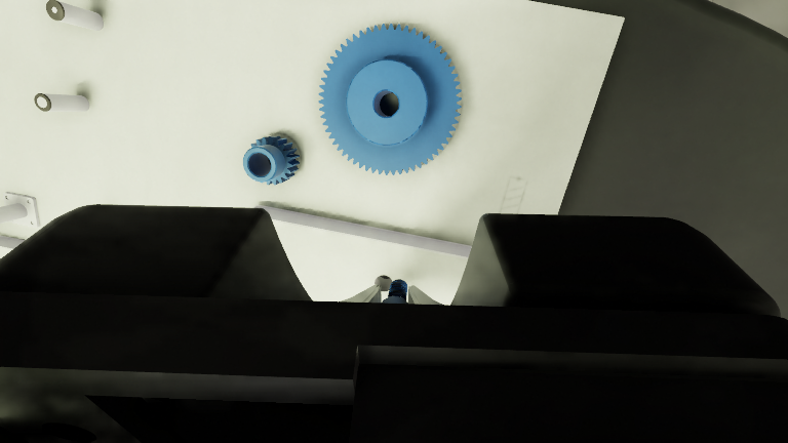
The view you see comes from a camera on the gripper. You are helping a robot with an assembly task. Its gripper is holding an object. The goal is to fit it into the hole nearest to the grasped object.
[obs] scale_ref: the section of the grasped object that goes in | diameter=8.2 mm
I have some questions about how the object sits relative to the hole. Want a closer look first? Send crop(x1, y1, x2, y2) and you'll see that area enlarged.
crop(340, 230, 450, 340)
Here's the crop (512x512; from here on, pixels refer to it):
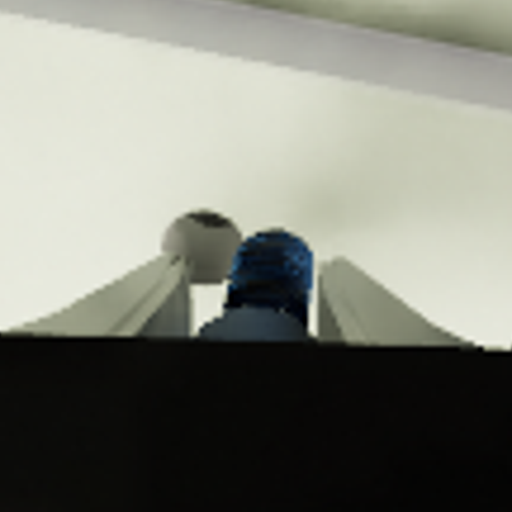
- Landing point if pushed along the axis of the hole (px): [280, 223]
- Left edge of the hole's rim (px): [162, 241]
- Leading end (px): [274, 262]
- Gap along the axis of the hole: 8.7 mm
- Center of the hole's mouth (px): [203, 248]
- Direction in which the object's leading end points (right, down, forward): [0.10, -0.29, 0.95]
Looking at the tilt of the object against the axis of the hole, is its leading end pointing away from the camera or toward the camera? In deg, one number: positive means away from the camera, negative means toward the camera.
0.5
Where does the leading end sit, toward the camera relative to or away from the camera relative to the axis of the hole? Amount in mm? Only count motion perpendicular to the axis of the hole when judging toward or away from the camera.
4.7 mm toward
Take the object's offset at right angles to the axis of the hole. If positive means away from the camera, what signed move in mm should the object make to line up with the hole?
+4.7 mm
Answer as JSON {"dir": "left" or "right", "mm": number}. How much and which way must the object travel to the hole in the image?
{"dir": "left", "mm": 7.6}
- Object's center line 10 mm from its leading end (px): [266, 311]
